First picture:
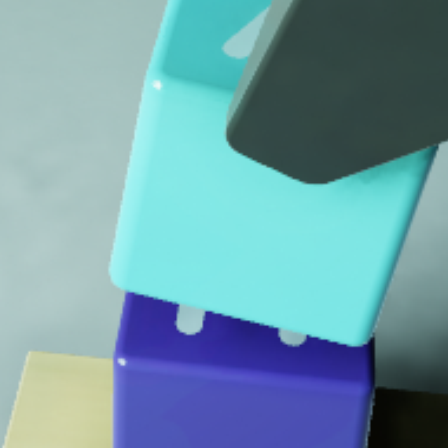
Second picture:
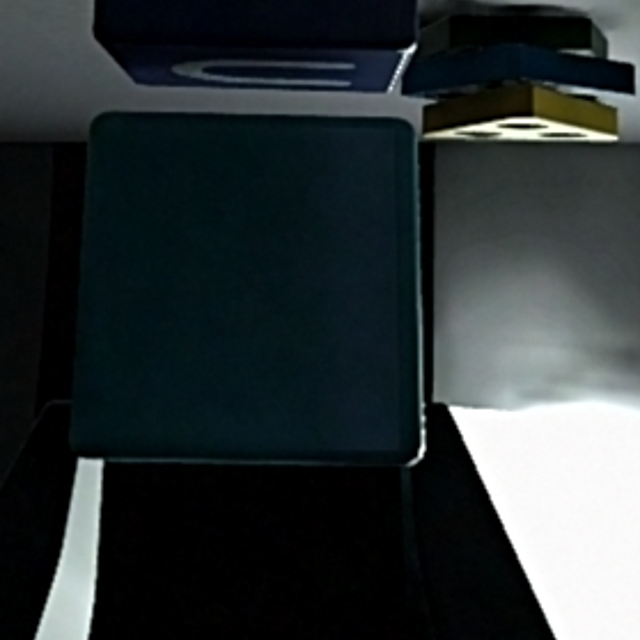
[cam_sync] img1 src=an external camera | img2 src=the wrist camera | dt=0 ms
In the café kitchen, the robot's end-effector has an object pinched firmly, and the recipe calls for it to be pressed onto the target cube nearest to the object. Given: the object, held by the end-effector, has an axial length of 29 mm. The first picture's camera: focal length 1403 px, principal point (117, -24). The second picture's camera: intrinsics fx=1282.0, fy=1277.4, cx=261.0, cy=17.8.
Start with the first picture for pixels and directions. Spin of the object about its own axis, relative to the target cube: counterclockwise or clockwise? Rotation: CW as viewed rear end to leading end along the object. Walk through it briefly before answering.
Across its leading end, its midline runs from (128, 202) to (375, 261)
Matched to the target cube, that would run from (127, 206) to (375, 257)
So it's rolled about 3° clockwise
So: clockwise

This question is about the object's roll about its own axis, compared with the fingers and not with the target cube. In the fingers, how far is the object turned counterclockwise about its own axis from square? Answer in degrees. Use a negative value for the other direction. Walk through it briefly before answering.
Across its leading end, its midline runs from (128, 202) to (375, 261)
Square in the fingers, that would run from (127, 207) to (375, 256)
So it's rolled about 3° clockwise
So: -3

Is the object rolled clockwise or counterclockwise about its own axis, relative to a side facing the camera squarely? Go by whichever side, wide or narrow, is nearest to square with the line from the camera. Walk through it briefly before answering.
Across its leading end, its midline runs from (128, 202) to (375, 261)
Square to the camera, that would run from (130, 197) to (374, 267)
So it's rolled about 4° counterclockwise
So: counterclockwise

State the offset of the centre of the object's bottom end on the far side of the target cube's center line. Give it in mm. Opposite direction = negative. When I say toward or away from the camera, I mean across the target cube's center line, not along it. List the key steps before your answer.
The first picture: leading end at (250, 231), target cube at (250, 282)
The second picture: leading end at (252, 147), target cube at (258, 71)
Let g be the gap along the axis, d the offset away from the first picture's camera, and s the offset to the right in the first picture
s ≈ -0.4 mm
In the first picture it looks 5.7 mm out along the axis: 0.73 g + 0.69 d = 5.7
In the second picture it looks -0.4 mm across the axis (right is positive): -1.0 d - 0.05 s = -0.4
Solving: g = 7.4 mm, d = 0.4 mm
So: 0.4

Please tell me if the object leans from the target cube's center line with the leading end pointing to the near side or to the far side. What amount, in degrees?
far side, 1°

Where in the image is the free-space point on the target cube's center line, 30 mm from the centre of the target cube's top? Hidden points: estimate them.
(266, 75)

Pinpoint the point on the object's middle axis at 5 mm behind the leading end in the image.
(259, 200)

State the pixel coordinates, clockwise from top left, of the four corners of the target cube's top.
(143, 190), (374, 212), (377, 391), (110, 361)

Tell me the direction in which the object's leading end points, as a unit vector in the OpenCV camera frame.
[-0.14, 0.82, 0.55]

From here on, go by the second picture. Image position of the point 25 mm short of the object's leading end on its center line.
(246, 411)

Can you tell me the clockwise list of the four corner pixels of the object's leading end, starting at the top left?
(87, 105), (420, 113), (384, 180), (116, 174)

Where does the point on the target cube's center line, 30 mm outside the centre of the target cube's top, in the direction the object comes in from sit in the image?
(246, 383)

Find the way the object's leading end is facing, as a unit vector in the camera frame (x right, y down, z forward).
[0.02, -0.95, 0.32]

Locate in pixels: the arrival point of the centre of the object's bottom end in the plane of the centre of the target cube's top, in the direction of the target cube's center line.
(255, 72)

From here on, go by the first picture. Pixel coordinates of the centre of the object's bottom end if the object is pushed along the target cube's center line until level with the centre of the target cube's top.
(247, 279)

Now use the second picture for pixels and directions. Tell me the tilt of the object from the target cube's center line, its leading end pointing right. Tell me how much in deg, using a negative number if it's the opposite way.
-1

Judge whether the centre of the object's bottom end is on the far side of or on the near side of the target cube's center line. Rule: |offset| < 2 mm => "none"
none

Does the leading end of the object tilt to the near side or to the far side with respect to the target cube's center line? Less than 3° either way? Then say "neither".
far side
